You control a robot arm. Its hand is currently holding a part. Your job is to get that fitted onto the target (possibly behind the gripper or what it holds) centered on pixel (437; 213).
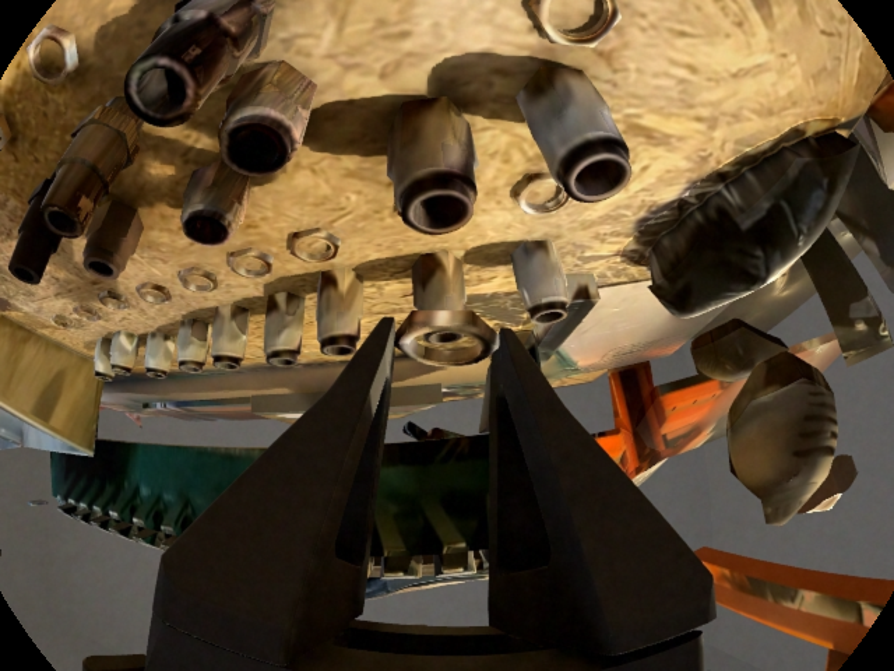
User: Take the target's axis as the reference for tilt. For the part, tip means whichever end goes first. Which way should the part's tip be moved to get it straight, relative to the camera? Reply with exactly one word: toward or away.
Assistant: toward
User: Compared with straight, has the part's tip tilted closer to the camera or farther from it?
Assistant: Farther from the camera.
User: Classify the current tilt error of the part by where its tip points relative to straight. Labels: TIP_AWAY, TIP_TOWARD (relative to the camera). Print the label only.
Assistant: TIP_AWAY
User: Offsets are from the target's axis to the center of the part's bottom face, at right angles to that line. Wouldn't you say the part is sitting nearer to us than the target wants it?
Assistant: No
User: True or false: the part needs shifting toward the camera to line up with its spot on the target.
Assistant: True
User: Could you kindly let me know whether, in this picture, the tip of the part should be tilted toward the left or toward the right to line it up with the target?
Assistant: The tip should be tilted toward the left.
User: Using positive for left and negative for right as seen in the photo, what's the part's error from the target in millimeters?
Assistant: +1.1 mm
